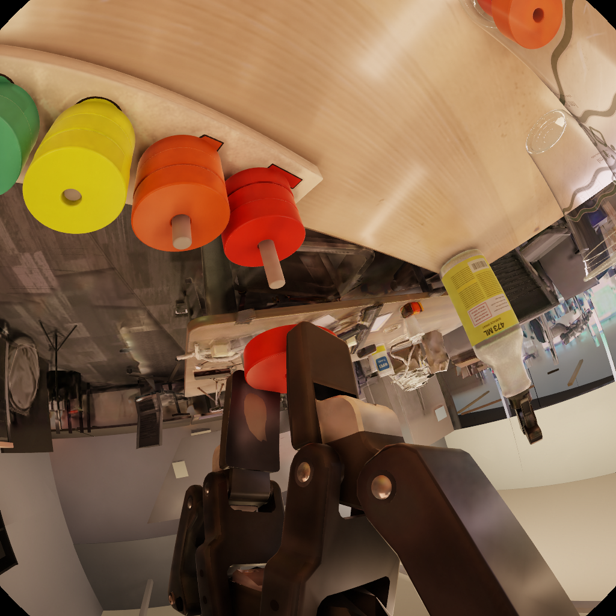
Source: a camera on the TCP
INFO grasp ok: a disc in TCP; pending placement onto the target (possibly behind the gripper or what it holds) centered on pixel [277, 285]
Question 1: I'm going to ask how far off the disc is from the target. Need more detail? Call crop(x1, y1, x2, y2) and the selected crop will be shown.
crop(210, 270, 360, 420)
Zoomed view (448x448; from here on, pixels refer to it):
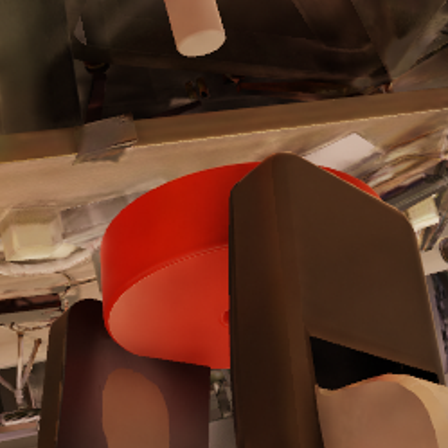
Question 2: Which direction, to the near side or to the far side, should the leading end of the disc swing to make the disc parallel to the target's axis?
near side
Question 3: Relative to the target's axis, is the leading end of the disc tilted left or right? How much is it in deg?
right, 6.5°
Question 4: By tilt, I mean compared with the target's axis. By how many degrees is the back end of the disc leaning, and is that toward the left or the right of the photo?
6.5°, toward the left.
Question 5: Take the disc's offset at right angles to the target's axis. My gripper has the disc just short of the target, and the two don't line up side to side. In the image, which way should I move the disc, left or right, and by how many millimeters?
Right, 1.8 mm
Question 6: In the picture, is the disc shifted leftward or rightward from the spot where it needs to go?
It's shifted leftward.
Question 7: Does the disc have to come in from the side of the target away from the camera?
Yes
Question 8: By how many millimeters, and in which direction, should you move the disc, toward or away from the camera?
2.0 mm toward the camera
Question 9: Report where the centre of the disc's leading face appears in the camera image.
(244, 242)
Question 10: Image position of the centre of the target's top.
(202, 45)
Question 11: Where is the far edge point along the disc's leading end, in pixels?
(258, 301)
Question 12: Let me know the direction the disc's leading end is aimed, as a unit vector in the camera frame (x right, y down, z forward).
[-0.16, -0.78, 0.60]
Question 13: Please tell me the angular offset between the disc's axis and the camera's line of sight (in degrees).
61.0°
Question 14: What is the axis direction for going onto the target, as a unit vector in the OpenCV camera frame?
[-0.29, -0.89, 0.35]
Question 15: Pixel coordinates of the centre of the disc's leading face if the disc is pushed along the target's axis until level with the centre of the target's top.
(191, 54)
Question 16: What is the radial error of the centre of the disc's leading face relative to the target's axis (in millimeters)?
2.7 mm
